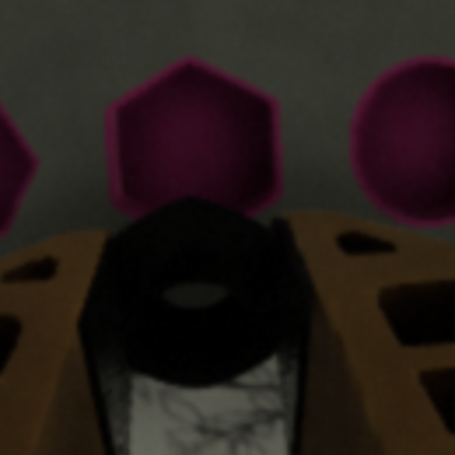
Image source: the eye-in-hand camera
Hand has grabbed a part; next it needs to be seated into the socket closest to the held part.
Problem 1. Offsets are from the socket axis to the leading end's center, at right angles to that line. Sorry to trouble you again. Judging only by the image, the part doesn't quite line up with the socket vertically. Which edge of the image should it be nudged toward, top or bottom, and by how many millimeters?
Top, 10.4 mm
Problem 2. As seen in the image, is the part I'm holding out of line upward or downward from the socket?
downward
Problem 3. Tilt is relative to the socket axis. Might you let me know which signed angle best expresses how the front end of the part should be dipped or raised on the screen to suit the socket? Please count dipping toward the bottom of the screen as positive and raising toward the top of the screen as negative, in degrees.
+21°
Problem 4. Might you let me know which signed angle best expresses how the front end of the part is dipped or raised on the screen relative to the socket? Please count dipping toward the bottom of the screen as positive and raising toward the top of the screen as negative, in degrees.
-21°
